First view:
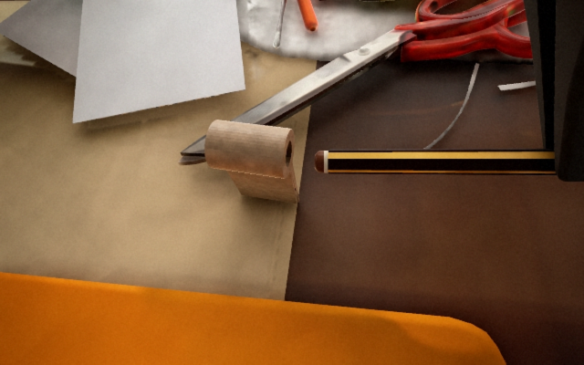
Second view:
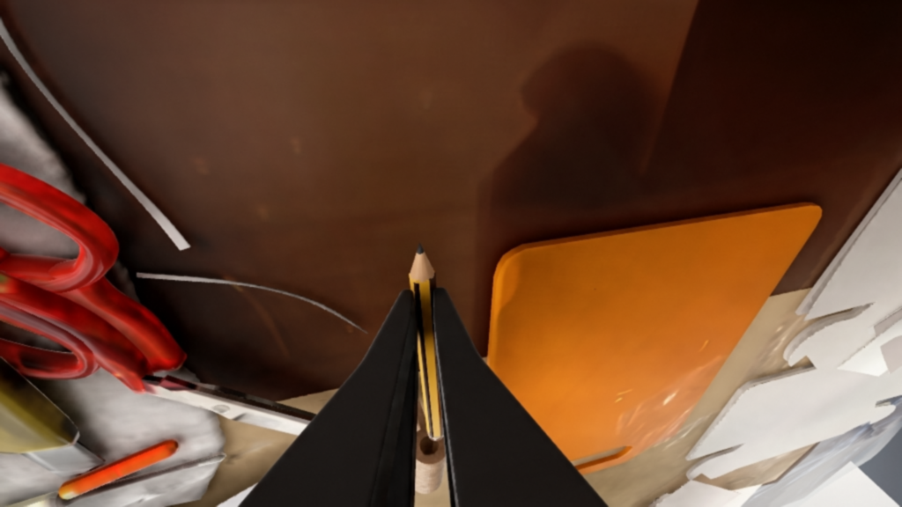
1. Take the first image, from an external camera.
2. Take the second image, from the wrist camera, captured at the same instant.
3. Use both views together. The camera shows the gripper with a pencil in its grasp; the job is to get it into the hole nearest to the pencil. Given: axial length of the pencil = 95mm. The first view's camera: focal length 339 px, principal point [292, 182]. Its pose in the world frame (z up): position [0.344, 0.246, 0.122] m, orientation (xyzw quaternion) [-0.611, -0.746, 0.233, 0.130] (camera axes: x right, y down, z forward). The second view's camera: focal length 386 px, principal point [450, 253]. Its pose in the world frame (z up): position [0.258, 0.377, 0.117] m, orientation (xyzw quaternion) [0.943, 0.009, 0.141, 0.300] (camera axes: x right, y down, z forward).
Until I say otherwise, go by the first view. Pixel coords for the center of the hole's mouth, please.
[288, 154]
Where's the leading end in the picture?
[315, 161]
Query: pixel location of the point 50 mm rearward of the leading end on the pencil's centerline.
[495, 162]
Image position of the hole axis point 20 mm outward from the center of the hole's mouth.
[353, 162]
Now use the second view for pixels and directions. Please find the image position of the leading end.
[436, 434]
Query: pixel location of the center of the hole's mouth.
[429, 445]
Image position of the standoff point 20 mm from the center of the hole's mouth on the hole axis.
[432, 416]
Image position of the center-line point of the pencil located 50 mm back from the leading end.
[429, 356]
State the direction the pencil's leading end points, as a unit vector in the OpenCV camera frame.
[0.02, 0.78, 0.62]
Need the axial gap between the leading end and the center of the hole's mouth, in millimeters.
9 mm
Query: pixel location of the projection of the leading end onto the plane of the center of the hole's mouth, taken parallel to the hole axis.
[434, 445]
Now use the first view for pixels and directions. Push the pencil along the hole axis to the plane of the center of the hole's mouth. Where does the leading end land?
[287, 157]
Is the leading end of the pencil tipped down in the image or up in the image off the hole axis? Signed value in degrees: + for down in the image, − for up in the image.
8
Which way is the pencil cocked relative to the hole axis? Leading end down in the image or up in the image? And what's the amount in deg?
Down, 8°
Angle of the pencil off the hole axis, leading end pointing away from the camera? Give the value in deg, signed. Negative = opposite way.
-2
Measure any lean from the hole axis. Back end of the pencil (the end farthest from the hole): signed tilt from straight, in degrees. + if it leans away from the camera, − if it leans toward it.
2°
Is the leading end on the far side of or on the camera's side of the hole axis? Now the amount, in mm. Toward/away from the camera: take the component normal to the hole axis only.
Camera's side, 2 mm
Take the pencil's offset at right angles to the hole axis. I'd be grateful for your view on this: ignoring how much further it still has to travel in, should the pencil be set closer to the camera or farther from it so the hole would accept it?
farther
